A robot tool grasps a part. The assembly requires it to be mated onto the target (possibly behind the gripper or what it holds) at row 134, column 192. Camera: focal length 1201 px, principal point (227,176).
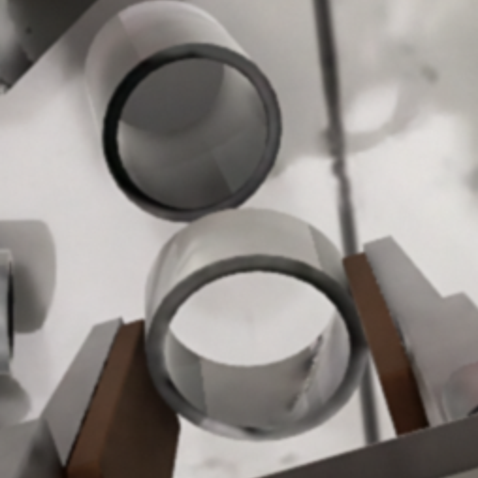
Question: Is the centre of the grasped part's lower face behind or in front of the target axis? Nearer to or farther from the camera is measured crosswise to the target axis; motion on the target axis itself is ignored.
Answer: behind

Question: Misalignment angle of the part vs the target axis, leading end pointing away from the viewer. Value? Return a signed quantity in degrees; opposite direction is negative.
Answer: -2.9

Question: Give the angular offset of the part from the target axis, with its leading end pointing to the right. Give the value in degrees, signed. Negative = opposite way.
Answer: 4.4

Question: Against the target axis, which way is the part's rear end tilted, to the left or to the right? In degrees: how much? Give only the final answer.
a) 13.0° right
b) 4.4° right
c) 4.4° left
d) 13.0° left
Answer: c
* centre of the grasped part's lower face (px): (248,294)
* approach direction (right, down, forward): [-0.11, -0.28, 0.96]
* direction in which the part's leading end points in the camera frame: [-0.05, -0.35, 0.94]

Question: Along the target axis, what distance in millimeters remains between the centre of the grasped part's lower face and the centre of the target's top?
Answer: Unclear when looking along the axis: probably 13 to 31 mm. A side view would settle it.
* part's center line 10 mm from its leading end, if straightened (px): (259,325)
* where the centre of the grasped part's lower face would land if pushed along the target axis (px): (234,251)
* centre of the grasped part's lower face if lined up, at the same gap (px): (203,166)
